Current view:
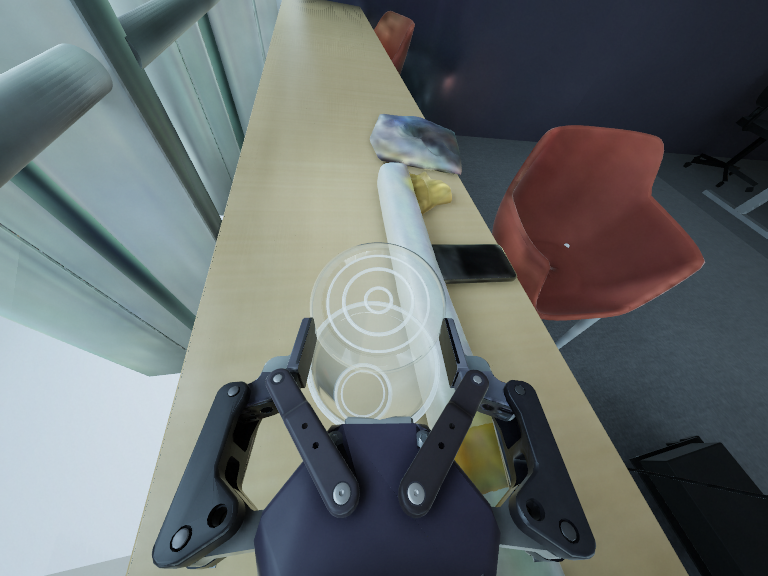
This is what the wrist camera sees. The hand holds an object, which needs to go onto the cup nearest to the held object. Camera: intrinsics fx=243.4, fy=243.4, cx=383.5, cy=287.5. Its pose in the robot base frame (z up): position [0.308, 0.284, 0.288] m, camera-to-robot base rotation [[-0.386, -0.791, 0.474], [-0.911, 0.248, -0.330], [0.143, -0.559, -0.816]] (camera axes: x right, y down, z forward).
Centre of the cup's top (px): [375, 357]
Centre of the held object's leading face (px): [378, 303]
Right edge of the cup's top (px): [440, 376]
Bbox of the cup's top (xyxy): [305, 300, 440, 435]
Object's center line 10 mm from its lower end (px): [378, 299]
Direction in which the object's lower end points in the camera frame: [-0.03, 0.37, 0.93]
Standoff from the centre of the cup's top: 14.8 mm
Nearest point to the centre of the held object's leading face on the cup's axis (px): [378, 350]
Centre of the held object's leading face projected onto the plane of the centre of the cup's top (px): [376, 313]

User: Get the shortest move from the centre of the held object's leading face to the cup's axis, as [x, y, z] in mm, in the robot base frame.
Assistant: [-32.2, 13.3, 0.0]

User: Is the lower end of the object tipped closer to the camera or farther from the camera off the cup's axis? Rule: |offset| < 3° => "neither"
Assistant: Farther

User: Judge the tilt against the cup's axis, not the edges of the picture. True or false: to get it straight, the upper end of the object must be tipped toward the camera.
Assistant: False

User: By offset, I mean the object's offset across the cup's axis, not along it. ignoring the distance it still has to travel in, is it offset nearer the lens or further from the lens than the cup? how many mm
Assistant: further from the lens, 33.7 mm

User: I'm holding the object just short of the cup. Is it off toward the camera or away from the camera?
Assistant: It's off away from the camera.

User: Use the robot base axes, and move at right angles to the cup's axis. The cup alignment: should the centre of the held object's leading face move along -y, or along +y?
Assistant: +y

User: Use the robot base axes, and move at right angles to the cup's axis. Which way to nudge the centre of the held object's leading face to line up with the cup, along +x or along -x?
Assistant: -x
